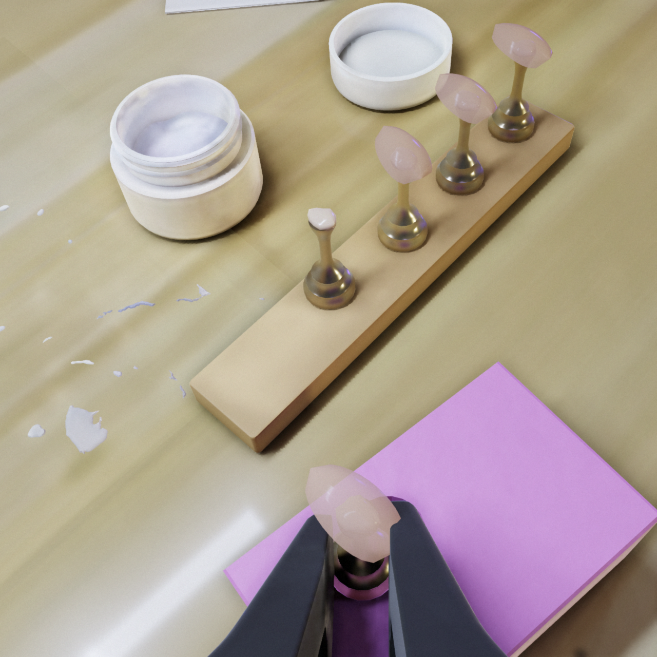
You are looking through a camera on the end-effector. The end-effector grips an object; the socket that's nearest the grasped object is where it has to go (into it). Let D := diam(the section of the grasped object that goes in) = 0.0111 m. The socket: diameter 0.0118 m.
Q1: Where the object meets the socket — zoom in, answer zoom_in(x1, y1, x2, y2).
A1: zoom_in(270, 407, 520, 657)
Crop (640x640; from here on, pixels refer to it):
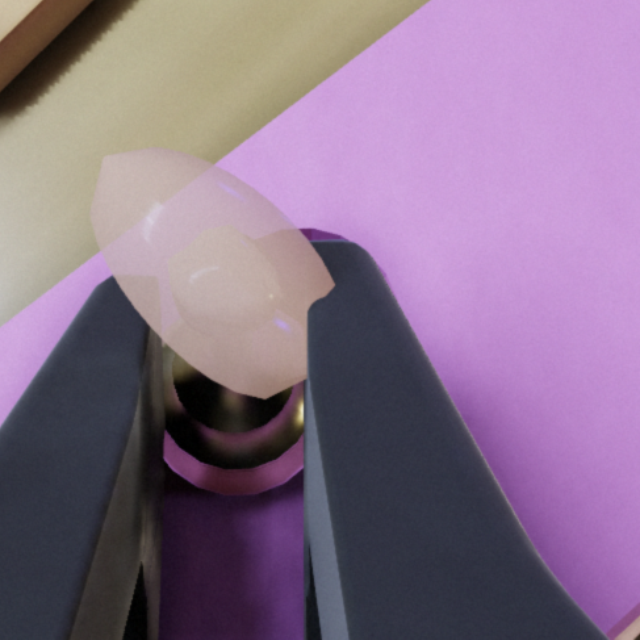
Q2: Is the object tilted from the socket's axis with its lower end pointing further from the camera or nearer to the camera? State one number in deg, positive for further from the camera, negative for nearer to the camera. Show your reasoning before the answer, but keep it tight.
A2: If it were straight, the object would be seen about 16° from end-on
It's seen about 14° from end-on
Its top leans 16 - 14 = 2° nearer to the camera, so its lower end points further from the camera
Answer: 2
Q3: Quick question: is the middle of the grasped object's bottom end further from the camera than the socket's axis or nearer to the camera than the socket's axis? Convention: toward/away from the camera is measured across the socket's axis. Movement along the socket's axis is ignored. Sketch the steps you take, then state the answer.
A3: Lower end at (236, 400), socket at (303, 320)
Gap along the axis ≈ 0.3 mm
Pushed straight in, it lands at (236, 401)
Its miss has a component of 78.8 px nearer to the camera
Scale that way ≈ 16.42 px/mm
Offset = 78.8 / 16.42 = 4.8 mm
Answer: nearer
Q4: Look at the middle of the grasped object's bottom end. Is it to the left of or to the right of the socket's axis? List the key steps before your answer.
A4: Lower end at (236, 400), socket at (303, 320)
Gap along the axis ≈ 0.3 mm
Pushed straight in, it lands at (236, 401)
Its miss has a component of 70.1 px to the left
Scale that way ≈ 16.47 px/mm
Offset = 70.1 / 16.47 = 4.3 mm
Answer: left
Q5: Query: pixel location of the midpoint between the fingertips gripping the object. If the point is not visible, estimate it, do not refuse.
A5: (233, 338)
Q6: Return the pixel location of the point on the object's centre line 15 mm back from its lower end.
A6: (229, 327)
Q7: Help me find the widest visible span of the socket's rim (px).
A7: 196
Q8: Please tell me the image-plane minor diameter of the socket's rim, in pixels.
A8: 188
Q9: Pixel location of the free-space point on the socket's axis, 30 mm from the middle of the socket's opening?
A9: (304, 126)
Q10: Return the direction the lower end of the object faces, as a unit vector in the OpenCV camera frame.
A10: [0.06, 0.52, 0.85]
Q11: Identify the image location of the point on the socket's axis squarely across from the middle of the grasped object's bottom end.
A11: (303, 319)
